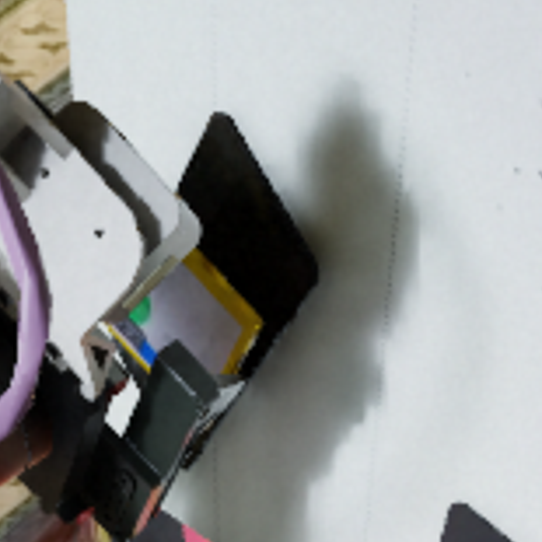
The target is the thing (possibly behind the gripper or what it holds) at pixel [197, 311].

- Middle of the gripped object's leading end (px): (178, 316)
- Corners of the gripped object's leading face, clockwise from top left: (142, 185), (265, 321), (210, 427), (102, 311)
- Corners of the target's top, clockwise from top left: (214, 101), (319, 276), (185, 473), (103, 337)
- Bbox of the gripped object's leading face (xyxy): [102, 185, 265, 427]
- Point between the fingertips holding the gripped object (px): (183, 307)
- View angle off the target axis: 58°
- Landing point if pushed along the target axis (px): (204, 309)
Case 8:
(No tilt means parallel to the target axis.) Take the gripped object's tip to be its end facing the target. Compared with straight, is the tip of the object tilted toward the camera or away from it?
The tip is tilted 2° away from the camera.
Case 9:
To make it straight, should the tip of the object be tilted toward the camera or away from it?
The tip should be tilted 2° toward the camera.
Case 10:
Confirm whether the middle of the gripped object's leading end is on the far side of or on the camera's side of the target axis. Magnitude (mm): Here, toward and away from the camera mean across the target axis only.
Unclear from this view: probably between 7 mm to the camera's side and 4 mm to the far side. I'd look again from closer, or from another side.
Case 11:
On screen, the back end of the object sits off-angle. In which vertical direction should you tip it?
Up
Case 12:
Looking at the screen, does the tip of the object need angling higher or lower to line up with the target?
Lower
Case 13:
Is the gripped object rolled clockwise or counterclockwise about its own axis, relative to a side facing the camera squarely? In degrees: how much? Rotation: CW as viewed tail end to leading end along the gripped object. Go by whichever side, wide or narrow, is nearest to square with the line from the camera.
Counterclockwise, 19°
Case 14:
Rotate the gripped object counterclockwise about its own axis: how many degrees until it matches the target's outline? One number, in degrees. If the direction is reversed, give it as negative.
-2
